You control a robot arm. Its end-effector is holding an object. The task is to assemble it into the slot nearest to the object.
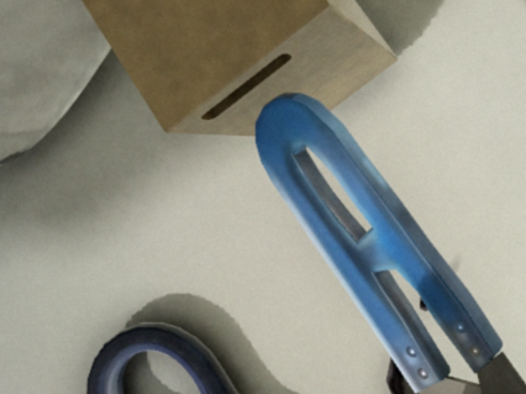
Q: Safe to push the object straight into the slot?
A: No. Tilt the object's rear end 3° closer to the camera, pivoting on its leading end. Twist it 24° clockwise, as seen from its rear end. Move the object 2.6 mm left and 5.9 mm farther from the camera. Then guide it straight in.
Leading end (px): (269, 101)
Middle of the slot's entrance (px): (246, 87)
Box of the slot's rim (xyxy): [198, 52, 294, 120]
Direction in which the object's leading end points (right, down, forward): [-0.58, -0.80, 0.14]
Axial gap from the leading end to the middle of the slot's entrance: 7.4 mm
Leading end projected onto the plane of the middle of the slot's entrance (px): (251, 74)
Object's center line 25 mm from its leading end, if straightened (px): (333, 195)
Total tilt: 4°
